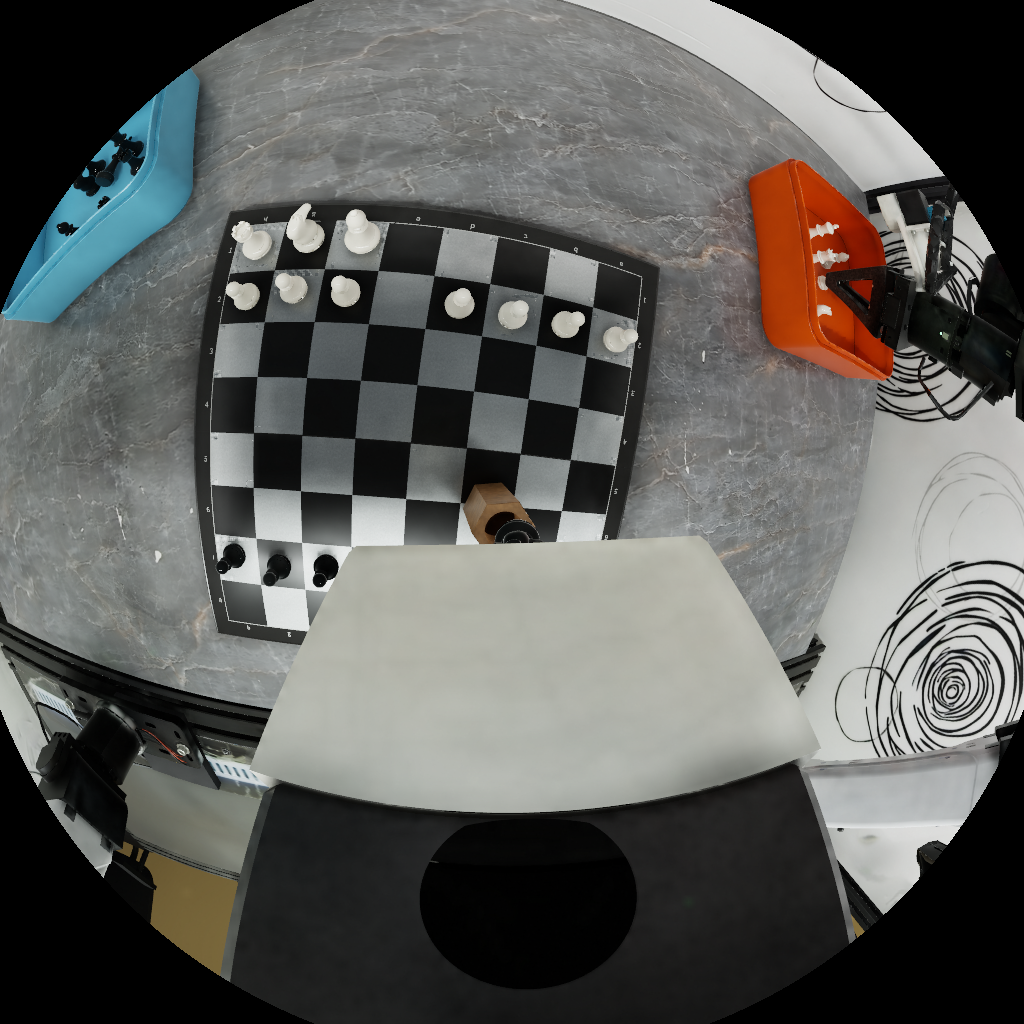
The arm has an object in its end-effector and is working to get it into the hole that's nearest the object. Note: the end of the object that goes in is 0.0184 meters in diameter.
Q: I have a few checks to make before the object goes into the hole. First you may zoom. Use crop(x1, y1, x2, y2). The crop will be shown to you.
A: crop(450, 470, 560, 580)
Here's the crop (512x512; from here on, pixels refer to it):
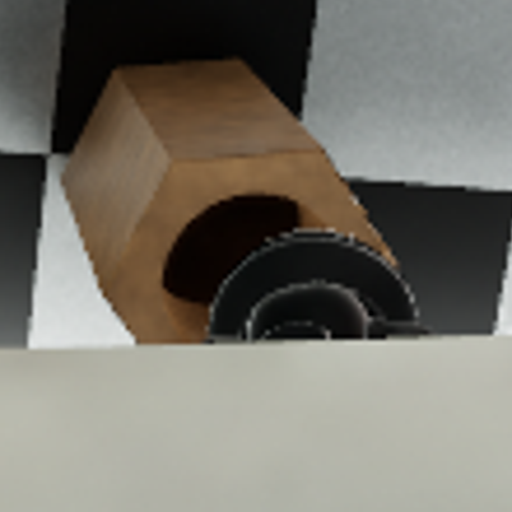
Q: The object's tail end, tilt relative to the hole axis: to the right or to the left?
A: left
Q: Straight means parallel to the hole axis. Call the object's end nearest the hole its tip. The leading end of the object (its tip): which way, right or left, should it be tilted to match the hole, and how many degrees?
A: Left, 12°
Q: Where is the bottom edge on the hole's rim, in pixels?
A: (253, 366)
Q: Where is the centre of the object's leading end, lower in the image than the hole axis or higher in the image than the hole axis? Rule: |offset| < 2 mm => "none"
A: higher
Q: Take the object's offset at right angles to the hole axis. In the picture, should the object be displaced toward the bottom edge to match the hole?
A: Yes
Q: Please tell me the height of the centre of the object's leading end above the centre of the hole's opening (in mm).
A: 26
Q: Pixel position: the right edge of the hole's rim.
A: (342, 274)
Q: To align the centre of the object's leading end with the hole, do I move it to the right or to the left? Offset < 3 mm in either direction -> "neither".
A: neither
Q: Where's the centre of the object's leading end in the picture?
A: (312, 316)
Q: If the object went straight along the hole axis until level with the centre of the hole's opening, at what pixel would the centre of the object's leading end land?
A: (253, 230)
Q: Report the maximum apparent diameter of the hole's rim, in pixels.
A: 184
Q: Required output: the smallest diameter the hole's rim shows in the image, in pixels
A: 169
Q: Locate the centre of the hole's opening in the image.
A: (253, 281)
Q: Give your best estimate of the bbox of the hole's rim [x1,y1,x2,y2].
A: [162, 193, 342, 367]
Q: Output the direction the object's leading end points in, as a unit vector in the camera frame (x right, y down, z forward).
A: [-0.01, -0.37, 0.93]
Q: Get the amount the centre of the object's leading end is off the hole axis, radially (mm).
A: 6
